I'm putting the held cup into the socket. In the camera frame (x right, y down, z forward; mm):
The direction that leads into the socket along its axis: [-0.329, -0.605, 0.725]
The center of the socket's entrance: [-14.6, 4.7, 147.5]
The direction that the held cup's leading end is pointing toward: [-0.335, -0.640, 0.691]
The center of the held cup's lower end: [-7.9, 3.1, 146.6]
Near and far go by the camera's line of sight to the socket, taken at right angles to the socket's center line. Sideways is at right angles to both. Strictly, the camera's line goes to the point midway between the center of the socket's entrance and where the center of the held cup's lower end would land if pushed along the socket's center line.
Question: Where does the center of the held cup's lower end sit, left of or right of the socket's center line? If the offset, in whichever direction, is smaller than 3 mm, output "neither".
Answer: right
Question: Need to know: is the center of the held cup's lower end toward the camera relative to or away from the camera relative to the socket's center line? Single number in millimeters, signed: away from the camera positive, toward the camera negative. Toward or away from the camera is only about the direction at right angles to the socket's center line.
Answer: 0
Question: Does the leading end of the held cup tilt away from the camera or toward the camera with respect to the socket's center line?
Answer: toward
